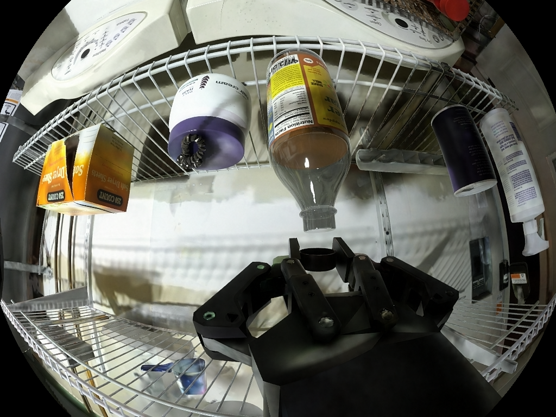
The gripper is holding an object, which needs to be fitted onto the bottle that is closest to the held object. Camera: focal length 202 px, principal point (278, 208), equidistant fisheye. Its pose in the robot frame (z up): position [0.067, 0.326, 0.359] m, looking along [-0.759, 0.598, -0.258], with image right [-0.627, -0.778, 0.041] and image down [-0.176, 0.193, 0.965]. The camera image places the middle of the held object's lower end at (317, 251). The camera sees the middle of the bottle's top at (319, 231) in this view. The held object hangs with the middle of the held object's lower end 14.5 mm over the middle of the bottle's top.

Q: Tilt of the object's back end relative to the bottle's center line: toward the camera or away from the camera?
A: away
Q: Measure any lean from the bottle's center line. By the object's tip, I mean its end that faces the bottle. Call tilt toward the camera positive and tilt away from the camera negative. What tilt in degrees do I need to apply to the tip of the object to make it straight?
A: -13.9°
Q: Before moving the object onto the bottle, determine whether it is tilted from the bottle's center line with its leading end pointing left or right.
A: right
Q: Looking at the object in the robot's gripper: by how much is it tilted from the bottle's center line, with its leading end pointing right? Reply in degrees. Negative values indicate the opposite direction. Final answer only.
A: 5.0
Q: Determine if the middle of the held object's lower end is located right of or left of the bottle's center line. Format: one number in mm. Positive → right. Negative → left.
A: -2.6
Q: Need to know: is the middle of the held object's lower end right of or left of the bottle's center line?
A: left
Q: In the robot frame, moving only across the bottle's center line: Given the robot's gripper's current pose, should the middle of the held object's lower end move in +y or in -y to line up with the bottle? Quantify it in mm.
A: -y, 6.7 mm
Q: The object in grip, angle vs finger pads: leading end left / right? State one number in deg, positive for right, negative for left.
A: -0.2
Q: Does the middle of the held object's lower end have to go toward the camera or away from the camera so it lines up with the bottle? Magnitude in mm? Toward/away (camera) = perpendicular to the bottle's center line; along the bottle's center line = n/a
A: Can't tell exactly from this view: somewhere between 17.0 mm toward and 6.0 mm away. A closer look or another angle would help.
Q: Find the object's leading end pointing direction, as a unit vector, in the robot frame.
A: [0.17, -0.19, -0.97]
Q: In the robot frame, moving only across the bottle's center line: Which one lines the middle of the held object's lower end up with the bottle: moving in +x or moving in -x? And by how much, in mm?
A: +x, 7.2 mm
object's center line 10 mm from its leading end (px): (317, 263)
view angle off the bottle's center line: 82.2°
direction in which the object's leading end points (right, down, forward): [0.00, -1.00, 0.01]
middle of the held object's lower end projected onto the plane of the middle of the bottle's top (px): (316, 233)
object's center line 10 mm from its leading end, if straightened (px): (318, 263)
